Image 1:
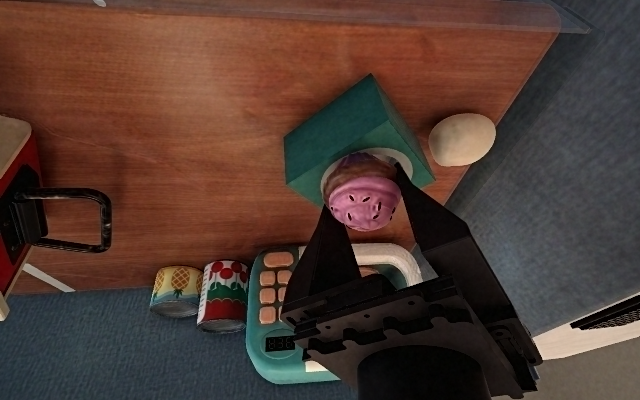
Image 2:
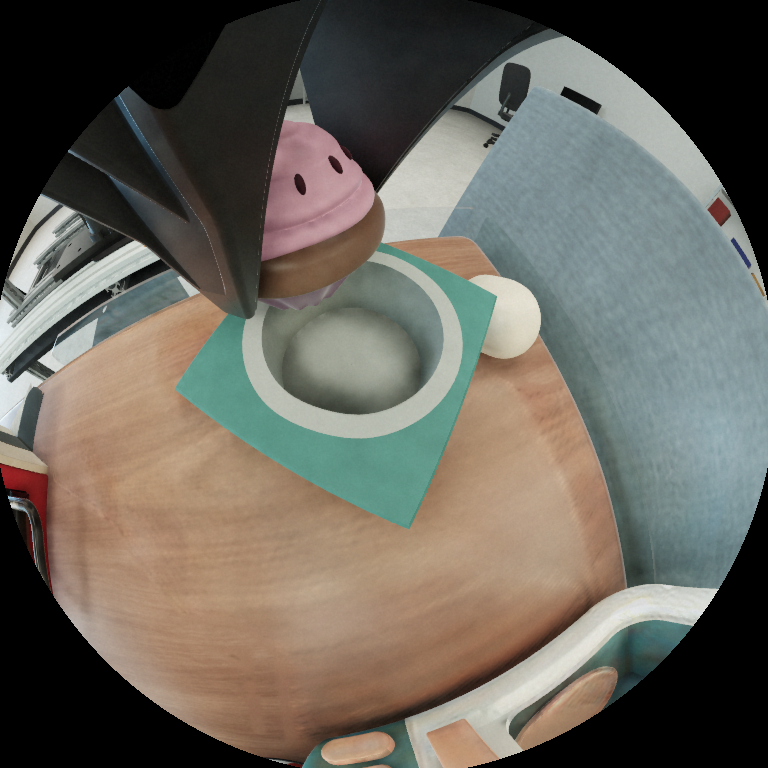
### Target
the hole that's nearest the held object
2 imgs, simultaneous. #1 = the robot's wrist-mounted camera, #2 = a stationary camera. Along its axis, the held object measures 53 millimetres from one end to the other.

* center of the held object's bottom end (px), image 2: [301, 280]
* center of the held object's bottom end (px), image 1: [357, 165]
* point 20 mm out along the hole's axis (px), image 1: [371, 202]

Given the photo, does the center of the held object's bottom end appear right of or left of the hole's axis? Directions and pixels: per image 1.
left

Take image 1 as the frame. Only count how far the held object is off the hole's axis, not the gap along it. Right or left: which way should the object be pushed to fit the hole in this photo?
It should be pushed to the right.
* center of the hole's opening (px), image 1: [366, 181]
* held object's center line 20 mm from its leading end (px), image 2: [290, 232]
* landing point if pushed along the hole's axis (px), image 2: [302, 285]

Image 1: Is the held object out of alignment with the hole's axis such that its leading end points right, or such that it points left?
right
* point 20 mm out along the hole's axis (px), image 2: [354, 279]
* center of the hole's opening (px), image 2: [352, 323]
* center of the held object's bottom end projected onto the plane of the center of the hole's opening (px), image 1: [356, 162]
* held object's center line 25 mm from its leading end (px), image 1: [362, 192]

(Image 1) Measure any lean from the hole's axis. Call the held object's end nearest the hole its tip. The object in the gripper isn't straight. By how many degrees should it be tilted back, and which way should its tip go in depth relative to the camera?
2.2°, tip toward the camera

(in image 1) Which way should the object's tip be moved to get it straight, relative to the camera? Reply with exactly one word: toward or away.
toward

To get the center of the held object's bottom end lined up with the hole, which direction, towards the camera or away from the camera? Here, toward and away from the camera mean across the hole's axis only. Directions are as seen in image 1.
away

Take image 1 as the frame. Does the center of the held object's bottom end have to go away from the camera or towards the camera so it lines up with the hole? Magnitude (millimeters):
23 mm away
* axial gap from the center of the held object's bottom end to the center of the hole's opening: 3 mm

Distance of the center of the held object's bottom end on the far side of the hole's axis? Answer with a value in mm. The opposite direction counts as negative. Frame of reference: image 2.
18

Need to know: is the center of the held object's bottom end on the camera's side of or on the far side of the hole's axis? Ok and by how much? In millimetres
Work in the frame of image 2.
18 mm to the far side
